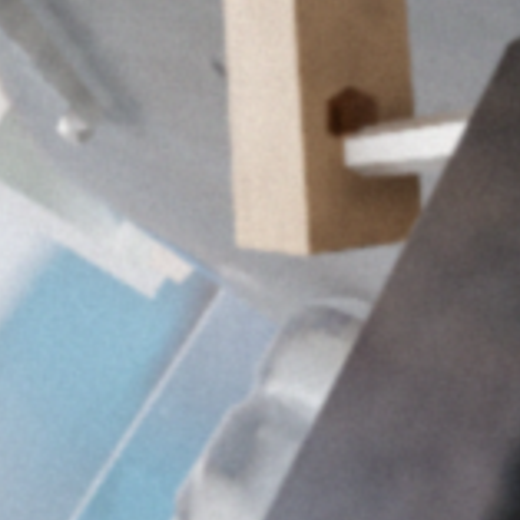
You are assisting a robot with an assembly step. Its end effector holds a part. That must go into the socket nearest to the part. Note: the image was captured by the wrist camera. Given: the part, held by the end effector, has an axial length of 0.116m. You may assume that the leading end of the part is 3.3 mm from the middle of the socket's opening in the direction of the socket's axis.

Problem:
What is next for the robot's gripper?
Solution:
Move the part 6 mm up in the image. Then guide it straight in.
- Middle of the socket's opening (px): [352, 115]
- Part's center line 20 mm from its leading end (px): [428, 142]
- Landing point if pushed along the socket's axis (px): [355, 152]
